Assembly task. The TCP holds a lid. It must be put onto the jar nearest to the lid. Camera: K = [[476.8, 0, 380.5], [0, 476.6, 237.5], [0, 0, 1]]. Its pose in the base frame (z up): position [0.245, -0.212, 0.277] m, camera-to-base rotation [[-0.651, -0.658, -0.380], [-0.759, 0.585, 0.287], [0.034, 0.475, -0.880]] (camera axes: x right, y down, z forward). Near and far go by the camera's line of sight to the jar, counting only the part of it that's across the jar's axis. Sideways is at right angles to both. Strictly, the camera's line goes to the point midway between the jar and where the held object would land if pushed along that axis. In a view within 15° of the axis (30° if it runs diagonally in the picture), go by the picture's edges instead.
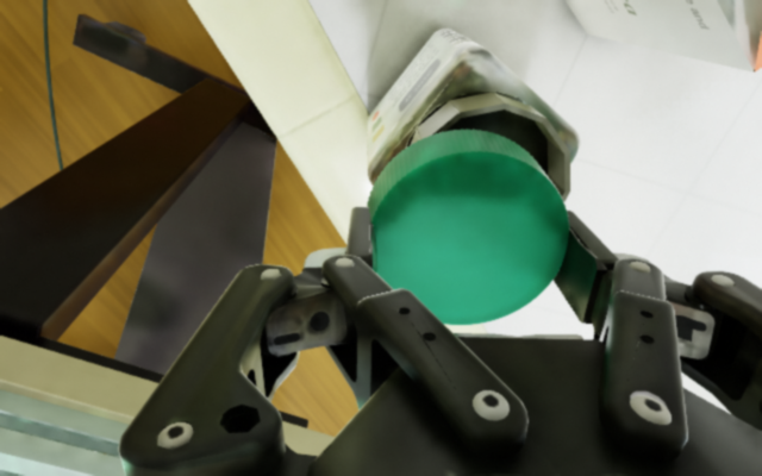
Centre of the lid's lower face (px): (457, 219)
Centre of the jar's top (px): (489, 188)
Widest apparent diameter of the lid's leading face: 188 px
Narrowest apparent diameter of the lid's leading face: 161 px
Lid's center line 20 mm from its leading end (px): (467, 247)
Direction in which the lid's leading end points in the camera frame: [-0.03, -0.50, 0.87]
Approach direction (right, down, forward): [-0.03, -0.47, 0.88]
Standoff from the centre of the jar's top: 0.0047 m
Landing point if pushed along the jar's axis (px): (455, 213)
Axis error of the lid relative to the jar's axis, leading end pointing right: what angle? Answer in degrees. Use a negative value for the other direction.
1.0
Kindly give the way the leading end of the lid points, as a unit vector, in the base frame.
[0.01, -0.02, -1.00]
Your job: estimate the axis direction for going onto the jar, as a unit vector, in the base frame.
[0.00, 0.00, -1.00]
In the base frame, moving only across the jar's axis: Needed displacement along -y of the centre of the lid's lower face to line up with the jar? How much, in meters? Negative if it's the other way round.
0.0152
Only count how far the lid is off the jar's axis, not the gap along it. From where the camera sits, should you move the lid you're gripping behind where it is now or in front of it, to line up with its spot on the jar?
In front
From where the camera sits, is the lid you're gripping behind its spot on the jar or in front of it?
Behind
